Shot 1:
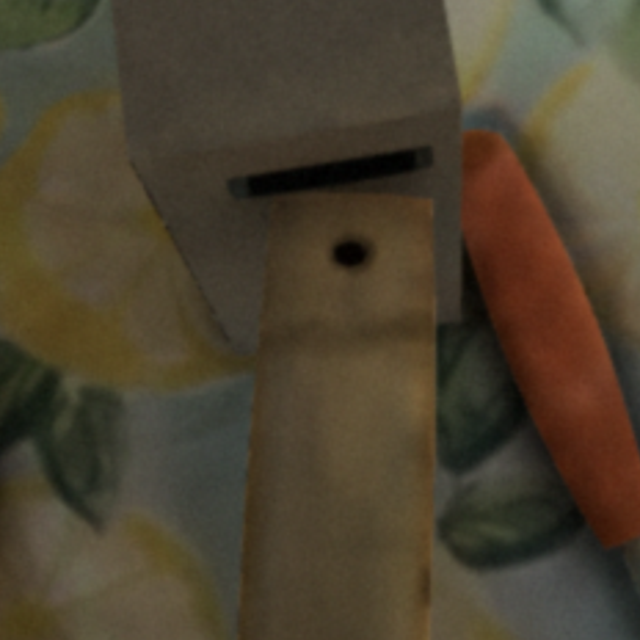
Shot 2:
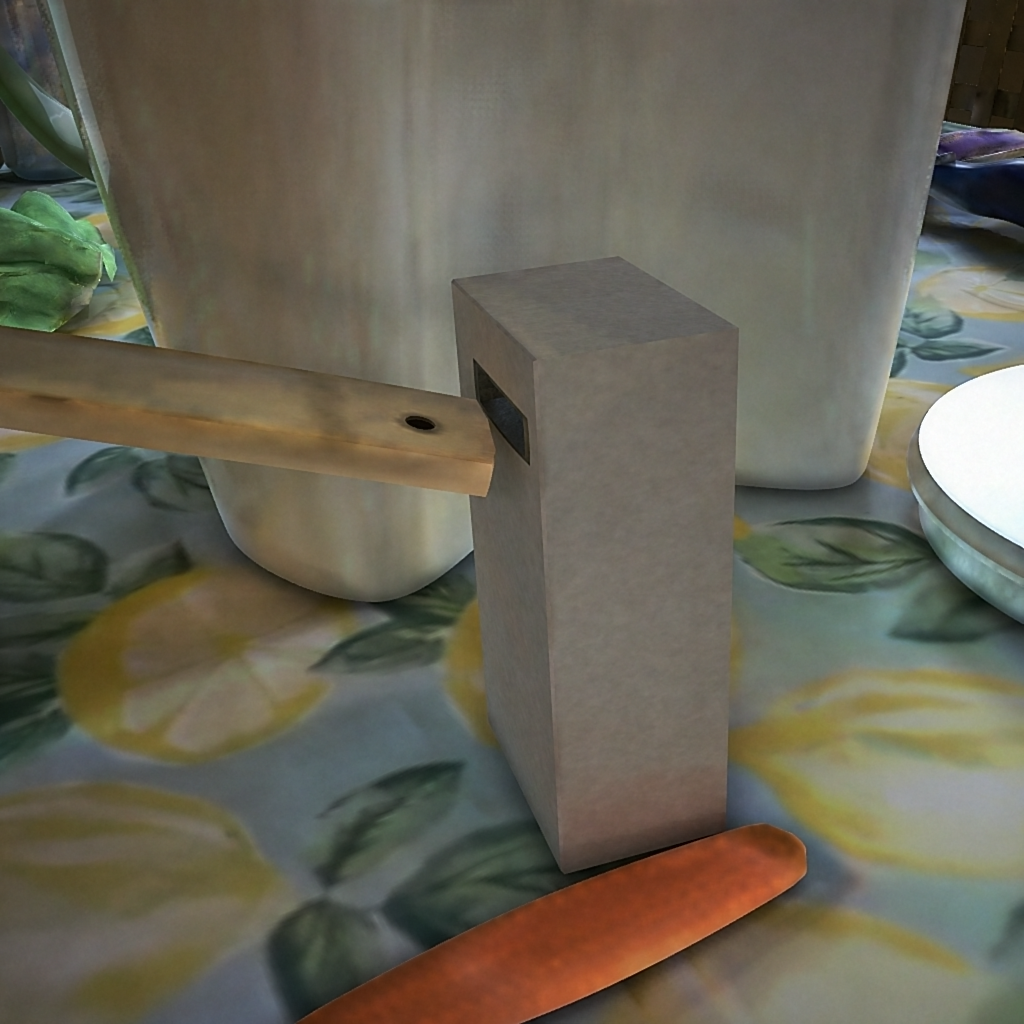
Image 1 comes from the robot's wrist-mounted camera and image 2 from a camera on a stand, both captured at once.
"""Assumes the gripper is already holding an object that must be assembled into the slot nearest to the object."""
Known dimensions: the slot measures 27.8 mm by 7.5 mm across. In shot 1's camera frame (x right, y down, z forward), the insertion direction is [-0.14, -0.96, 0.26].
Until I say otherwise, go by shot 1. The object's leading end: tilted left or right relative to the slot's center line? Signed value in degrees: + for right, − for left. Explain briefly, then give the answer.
Leading end at (350, 202)
50 mm back along its center line: (341, 470)
If it were straight, that would be at (395, 498)
The difference has a component of 48.8 px left
At about 6.68 px/mm, that's 48.8 / 6.68 = 7.3 mm
Its tail end leans asin(7.3 / 50) = 8° that way, so its leading end points right
Answer: 8

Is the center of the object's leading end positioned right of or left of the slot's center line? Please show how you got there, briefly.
Leading end at (350, 202), slot at (330, 174)
Gap along the axis ≈ 2.8 mm
Pushed straight in, it lands at (348, 186)
Its miss has a component of 15.4 px right
Scale that way ≈ 6.15 px/mm
Offset = 15.4 / 6.15 = 2.5 mm
Answer: Right

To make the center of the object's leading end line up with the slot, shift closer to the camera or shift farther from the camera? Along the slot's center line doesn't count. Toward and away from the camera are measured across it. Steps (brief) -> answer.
Shot 1: leading end at (350, 202), slot at (330, 174)
Shot 2: leading end at (490, 448), slot at (500, 410)
Let g be the gap along the axis, d the offset away from shot 1's camera, and s the offset to the right in shot 1
s ≈ 2.5 mm
In shot 1 it looks 4.9 mm out along the axis: 0.91 g + 0.42 d = 4.9
In shot 2 it looks 6.1 mm across the axis (down is positive): 0.92 d + 0.4 s = 6.1
Solving: g = 2.8 mm, d = 5.5 mm
Answer: Closer

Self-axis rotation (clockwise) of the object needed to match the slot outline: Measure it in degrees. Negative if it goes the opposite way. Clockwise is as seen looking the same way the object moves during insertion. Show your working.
Across its leading end, its midline runs from (273, 201) to (427, 203)
Matched to the slot, that would run from (274, 205) to (427, 199)
So it's rolled about 5° clockwise
Answer: -5

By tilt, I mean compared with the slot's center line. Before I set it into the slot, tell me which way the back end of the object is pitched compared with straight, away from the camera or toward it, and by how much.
Toward the camera by 16°

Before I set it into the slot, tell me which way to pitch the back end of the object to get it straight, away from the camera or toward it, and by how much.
Away from the camera by 16°
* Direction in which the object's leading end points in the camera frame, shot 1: [0.03, -0.86, 0.51]
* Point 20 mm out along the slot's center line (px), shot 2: (385, 429)
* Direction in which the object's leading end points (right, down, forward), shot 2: [0.96, 0.14, 0.23]
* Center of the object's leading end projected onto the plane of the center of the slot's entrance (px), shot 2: (506, 445)

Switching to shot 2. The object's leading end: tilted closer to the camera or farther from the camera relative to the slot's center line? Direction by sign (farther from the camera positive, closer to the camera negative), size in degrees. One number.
-1
